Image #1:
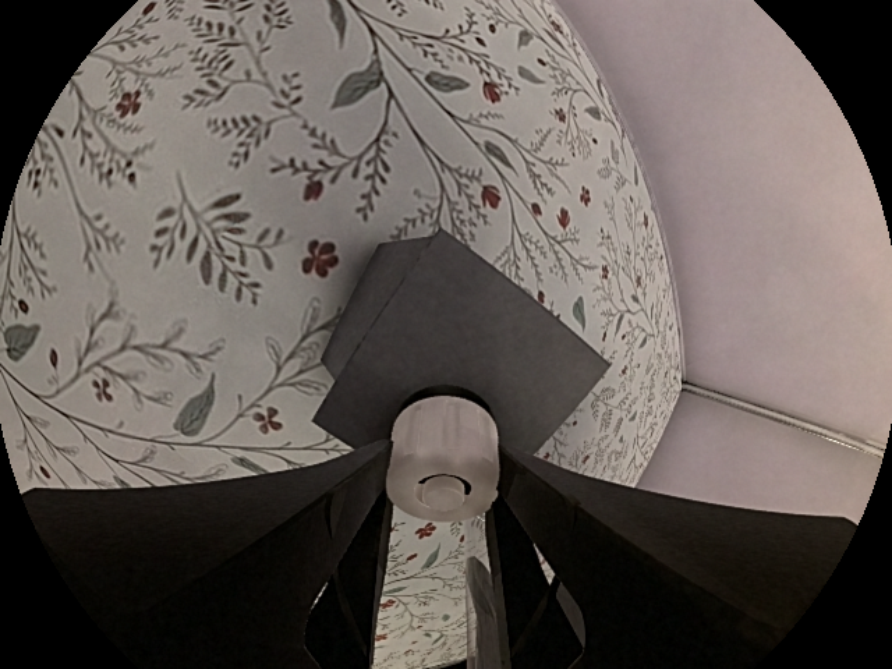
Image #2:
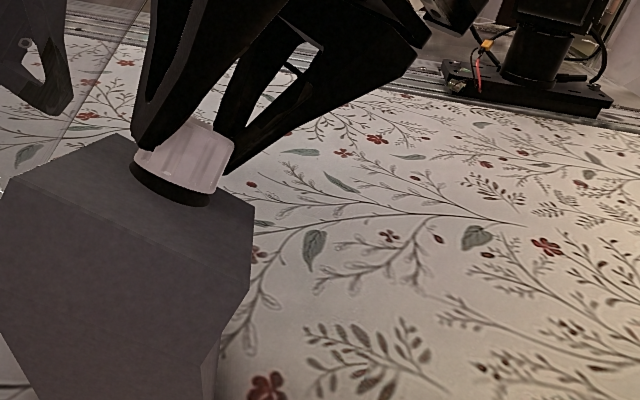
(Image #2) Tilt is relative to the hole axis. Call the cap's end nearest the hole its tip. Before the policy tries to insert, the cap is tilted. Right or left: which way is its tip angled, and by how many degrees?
Right, 3.7 degrees
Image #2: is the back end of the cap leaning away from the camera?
yes
